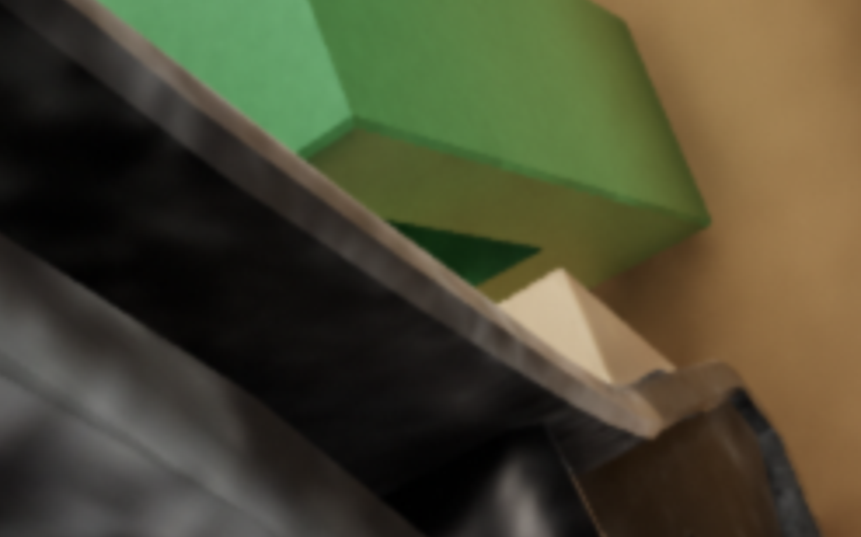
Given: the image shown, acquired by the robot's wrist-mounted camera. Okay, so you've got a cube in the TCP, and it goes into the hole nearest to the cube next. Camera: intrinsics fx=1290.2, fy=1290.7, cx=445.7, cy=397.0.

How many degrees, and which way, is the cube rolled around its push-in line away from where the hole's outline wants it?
7° clockwise.
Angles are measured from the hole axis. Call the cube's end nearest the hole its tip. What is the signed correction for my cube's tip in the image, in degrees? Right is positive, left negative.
-2°
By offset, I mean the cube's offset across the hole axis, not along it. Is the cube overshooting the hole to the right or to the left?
right
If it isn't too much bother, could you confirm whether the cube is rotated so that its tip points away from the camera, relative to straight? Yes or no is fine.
Yes
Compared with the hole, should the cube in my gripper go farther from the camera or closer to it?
It should go farther from the camera.
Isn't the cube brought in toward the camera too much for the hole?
Yes
